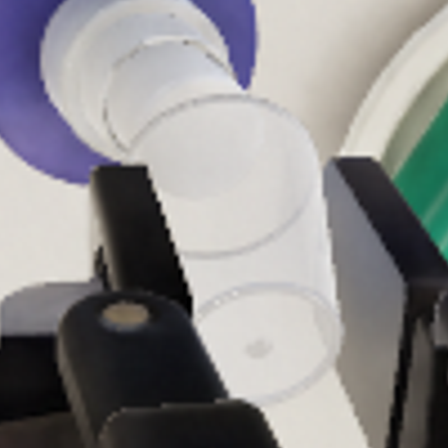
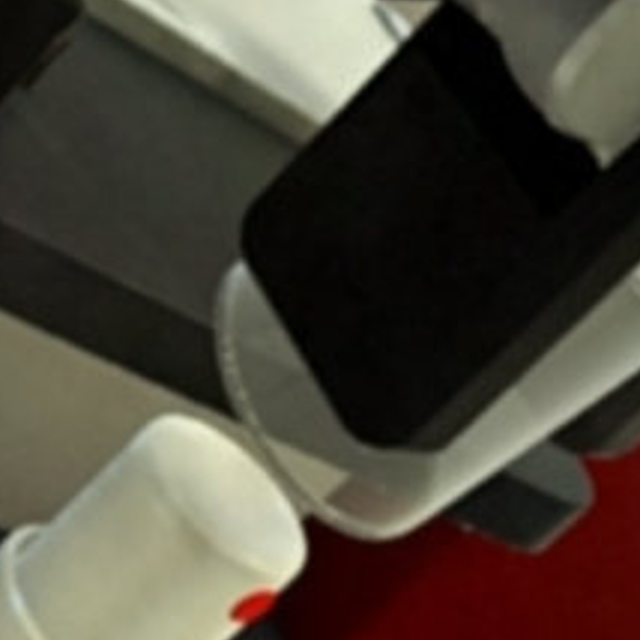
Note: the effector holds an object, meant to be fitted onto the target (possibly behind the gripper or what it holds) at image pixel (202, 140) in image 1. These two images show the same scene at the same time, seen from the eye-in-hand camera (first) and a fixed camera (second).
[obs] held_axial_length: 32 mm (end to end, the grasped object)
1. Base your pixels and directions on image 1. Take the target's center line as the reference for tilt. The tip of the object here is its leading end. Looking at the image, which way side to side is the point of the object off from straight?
Right
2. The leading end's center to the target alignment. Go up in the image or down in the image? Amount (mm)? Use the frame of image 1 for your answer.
0.7 mm up
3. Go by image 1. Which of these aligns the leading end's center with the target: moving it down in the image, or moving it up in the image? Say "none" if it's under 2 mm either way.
none
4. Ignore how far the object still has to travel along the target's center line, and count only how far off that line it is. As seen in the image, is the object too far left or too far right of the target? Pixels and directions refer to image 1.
Too far left
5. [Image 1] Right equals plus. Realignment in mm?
1.7 mm
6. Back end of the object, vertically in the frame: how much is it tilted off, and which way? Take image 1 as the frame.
18°, down
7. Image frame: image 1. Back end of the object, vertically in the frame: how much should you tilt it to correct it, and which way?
18°, up
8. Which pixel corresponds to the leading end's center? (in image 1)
[217, 177]
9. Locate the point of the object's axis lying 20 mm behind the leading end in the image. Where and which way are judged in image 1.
[242, 281]
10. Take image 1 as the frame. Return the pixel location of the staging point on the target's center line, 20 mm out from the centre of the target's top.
[247, 190]
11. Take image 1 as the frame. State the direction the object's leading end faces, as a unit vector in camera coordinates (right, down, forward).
[0.00, -0.52, 0.85]
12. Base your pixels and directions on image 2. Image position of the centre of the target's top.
[231, 490]
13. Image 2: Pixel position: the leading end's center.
[329, 391]
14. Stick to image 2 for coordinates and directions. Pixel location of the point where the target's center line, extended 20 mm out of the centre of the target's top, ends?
[395, 331]
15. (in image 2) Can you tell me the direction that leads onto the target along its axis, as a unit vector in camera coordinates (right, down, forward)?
[-0.67, 0.70, 0.26]
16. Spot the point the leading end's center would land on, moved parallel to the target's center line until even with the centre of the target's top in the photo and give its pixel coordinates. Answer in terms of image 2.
[223, 494]
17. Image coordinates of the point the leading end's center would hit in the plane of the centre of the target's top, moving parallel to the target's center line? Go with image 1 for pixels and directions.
[190, 146]
